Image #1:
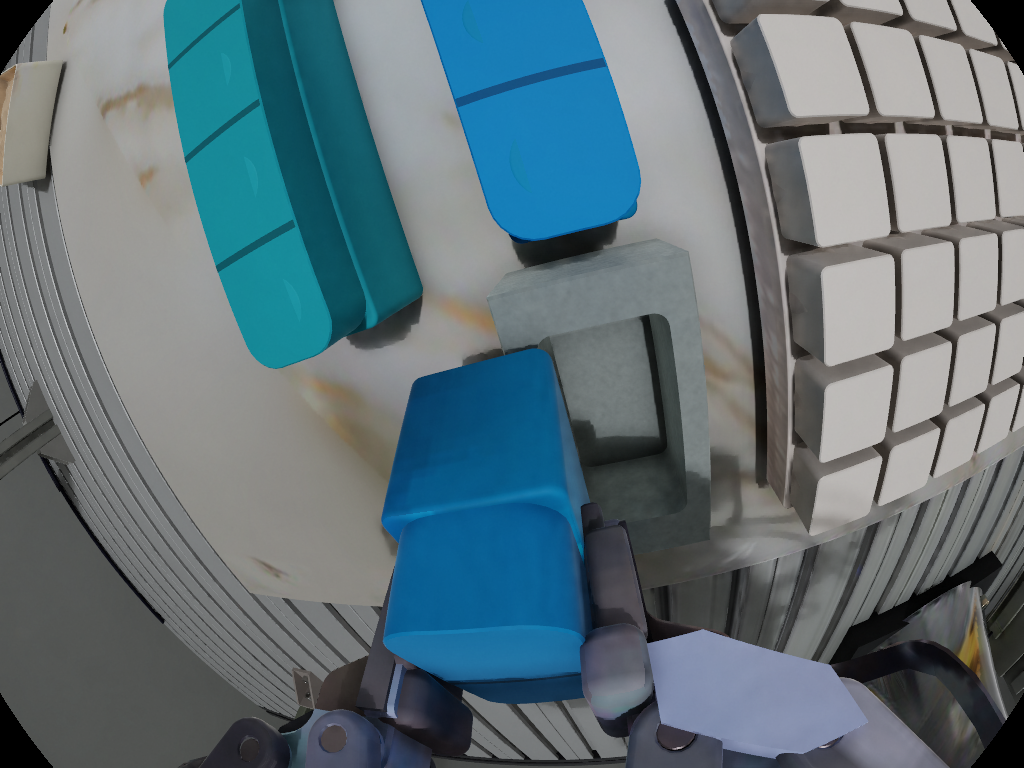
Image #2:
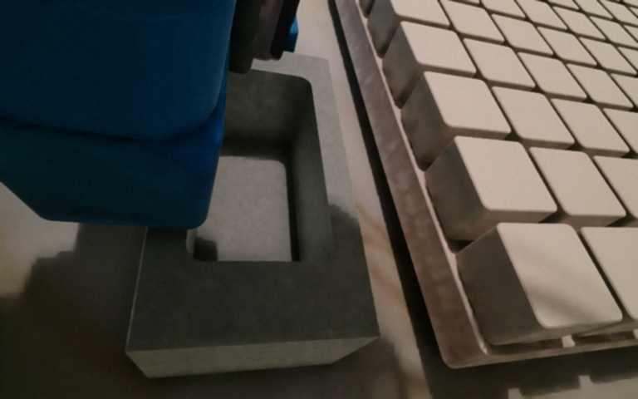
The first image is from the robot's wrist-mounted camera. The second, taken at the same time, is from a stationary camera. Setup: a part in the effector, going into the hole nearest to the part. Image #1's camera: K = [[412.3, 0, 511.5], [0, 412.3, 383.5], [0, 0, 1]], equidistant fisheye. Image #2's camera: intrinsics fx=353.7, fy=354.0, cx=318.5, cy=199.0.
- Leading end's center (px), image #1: [515, 460]
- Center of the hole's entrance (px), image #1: [622, 437]
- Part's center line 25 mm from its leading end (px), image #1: [517, 542]
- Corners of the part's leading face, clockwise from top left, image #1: [406, 380], [547, 343], [593, 514], [494, 533]
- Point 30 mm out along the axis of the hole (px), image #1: [636, 509]
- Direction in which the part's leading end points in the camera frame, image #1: [-0.01, -0.60, 0.80]
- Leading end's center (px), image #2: [145, 94]
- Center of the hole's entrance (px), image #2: [261, 148]
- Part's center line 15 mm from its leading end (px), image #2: [139, 50]
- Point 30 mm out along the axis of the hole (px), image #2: [282, 53]
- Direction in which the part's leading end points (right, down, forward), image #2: [-0.35, 0.32, 0.88]
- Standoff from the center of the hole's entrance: 10 mm
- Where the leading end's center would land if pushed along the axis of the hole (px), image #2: [150, 122]
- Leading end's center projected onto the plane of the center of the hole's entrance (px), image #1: [519, 440]

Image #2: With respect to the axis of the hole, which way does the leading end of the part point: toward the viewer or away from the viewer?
Away

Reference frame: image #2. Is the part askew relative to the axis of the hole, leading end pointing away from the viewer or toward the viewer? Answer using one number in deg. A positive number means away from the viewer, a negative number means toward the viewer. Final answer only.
14

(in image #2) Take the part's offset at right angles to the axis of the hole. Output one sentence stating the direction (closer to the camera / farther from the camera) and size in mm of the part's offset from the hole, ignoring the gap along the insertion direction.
The part is 6 mm farther from the camera.

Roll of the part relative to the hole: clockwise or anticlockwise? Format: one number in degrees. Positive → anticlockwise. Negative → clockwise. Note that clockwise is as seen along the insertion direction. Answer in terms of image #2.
-1

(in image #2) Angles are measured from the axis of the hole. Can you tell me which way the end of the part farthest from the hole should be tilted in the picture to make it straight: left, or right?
Left

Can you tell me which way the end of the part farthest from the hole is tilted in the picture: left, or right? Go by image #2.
Right

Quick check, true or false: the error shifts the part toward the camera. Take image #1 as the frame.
False

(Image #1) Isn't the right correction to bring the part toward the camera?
Yes
